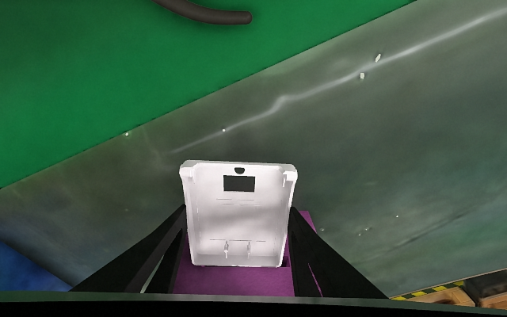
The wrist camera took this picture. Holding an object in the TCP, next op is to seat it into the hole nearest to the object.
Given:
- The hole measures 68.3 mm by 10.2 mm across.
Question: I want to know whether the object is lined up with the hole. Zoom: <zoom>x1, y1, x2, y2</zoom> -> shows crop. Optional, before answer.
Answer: <zoom>120, 100, 330, 310</zoom>
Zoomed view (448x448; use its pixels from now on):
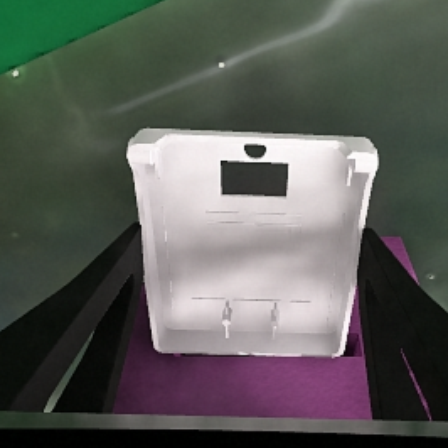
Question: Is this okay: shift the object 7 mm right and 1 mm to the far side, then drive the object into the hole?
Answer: Not yet. Tilt the object's rear end 4° to the far side, pivoting on its leading end. Then make that move, and guide it straight in.
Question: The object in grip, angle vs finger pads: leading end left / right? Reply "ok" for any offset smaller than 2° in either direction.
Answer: ok
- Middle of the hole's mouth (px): (268, 344)
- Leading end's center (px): (250, 344)
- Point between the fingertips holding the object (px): (252, 239)
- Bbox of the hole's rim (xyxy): [173, 331, 363, 356]
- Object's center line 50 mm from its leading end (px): (252, 241)
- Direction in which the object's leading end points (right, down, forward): [-0.05, 0.87, 0.48]
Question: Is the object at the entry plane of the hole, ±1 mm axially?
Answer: Yes
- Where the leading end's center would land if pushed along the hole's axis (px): (250, 345)
